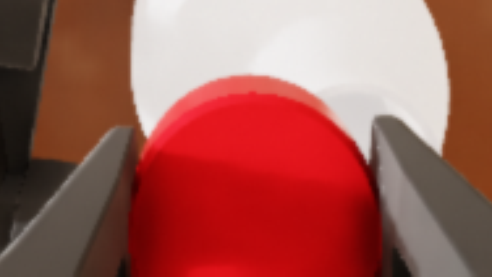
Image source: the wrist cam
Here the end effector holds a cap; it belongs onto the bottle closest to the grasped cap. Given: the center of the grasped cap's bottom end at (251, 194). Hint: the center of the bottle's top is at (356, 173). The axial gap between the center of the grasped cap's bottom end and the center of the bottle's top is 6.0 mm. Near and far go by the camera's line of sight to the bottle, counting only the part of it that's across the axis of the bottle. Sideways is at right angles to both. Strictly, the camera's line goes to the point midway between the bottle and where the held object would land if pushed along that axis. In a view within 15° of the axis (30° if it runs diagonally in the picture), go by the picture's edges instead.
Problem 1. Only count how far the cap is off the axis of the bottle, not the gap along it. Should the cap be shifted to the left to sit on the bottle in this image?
No

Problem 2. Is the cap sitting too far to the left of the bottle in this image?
Yes

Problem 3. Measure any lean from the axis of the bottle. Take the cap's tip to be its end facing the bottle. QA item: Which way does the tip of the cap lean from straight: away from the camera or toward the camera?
The tip leans 2° away from the camera.

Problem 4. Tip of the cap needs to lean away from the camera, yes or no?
No
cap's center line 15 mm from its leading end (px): (255, 230)
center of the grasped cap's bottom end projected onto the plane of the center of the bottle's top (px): (247, 181)
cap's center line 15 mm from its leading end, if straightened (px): (260, 234)
